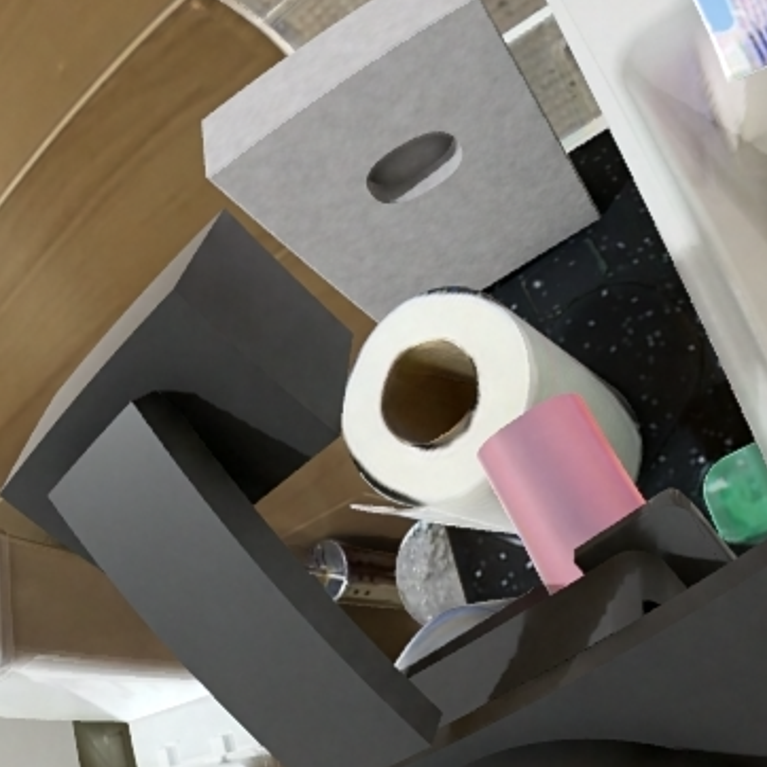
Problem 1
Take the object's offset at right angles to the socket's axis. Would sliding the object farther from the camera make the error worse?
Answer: No
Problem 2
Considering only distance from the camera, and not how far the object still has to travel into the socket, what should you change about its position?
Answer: Move it farther from the camera
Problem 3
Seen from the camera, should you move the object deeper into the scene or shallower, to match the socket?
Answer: Deeper
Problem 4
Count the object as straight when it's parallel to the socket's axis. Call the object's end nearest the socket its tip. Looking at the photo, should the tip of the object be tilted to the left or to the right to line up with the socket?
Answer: To the right.
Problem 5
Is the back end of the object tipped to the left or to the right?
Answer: right
